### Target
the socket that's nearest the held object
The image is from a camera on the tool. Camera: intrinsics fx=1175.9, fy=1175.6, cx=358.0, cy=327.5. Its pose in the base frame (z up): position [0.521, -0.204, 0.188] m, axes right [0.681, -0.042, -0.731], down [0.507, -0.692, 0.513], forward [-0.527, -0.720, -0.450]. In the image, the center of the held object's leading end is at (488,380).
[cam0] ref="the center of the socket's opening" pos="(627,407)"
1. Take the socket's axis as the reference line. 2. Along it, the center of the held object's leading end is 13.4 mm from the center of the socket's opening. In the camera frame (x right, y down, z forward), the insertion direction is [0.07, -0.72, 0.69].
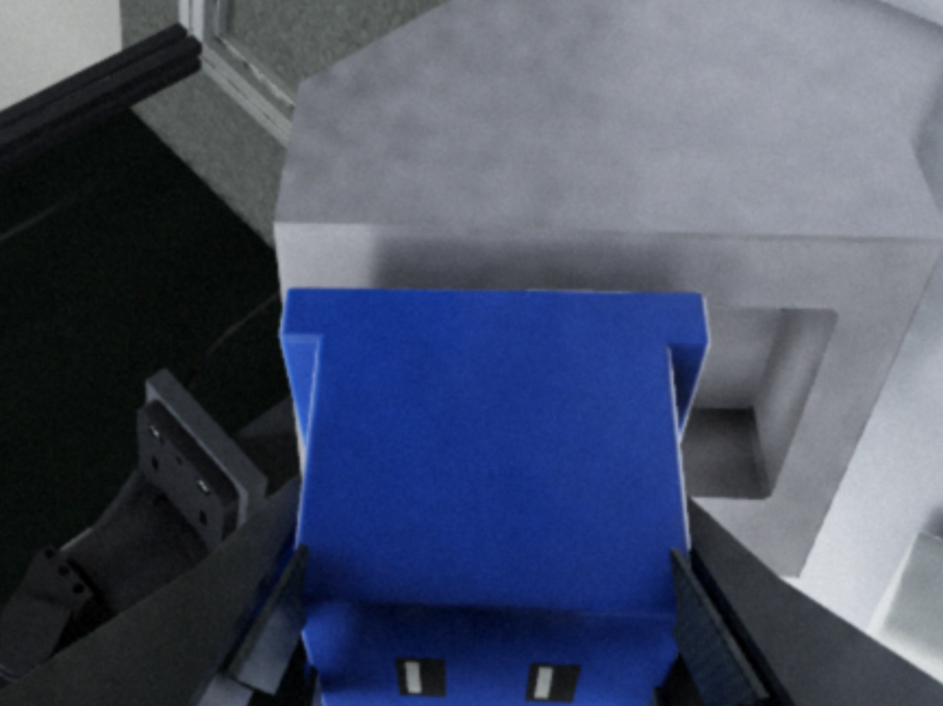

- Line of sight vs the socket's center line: 50 degrees
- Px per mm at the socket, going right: 6.2
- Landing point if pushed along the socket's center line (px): (487,315)
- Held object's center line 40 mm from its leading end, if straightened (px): (489,628)
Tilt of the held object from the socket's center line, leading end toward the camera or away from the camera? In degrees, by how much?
Toward, 8 degrees
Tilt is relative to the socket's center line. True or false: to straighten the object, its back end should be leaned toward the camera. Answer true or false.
true
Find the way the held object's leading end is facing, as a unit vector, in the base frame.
[-0.67, 0.15, -0.73]
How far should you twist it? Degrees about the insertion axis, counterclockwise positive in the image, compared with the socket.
-2
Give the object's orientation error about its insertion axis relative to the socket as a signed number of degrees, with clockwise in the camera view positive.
-2°
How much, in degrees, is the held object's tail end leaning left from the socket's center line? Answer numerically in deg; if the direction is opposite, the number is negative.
1
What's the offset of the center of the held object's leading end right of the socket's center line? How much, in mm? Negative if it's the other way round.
-20.8
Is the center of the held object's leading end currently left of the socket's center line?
Yes
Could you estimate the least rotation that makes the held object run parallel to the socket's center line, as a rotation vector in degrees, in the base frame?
[-6, 0, 6]
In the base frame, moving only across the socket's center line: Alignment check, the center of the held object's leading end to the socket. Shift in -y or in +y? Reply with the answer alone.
-y
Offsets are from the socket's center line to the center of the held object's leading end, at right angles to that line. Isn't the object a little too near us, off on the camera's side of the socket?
Yes
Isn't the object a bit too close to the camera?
Yes
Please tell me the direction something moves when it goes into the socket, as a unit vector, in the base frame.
[-0.68, 0.00, -0.73]
